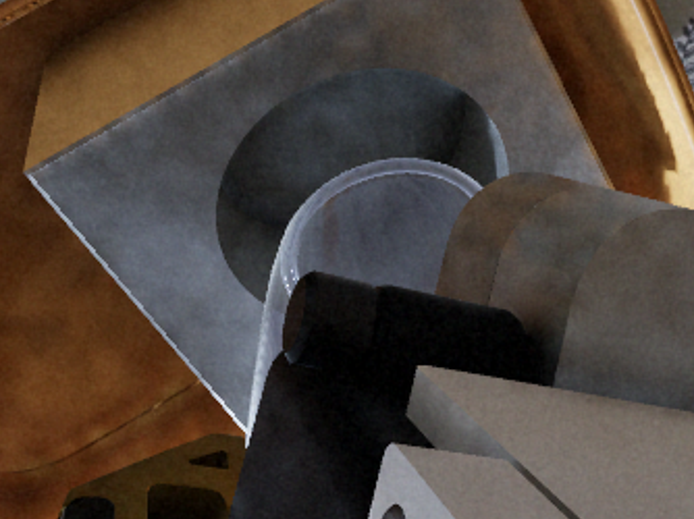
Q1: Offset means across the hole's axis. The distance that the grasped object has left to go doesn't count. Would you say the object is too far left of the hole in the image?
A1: No
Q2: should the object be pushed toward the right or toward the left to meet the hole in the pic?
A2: toward the left
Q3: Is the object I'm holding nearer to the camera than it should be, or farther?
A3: It's farther than it should be.
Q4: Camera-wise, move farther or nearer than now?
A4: Nearer
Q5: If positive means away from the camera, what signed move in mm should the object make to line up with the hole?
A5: -9.4 mm
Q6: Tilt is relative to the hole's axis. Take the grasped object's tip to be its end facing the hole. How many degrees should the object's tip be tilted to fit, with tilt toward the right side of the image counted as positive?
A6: -4°
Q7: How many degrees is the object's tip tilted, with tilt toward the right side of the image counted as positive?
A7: 4°
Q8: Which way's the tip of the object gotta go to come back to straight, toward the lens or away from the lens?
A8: Away
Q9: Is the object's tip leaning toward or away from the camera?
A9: It's leaning toward the camera.
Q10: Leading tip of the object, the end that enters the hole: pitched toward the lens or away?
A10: Toward the lens
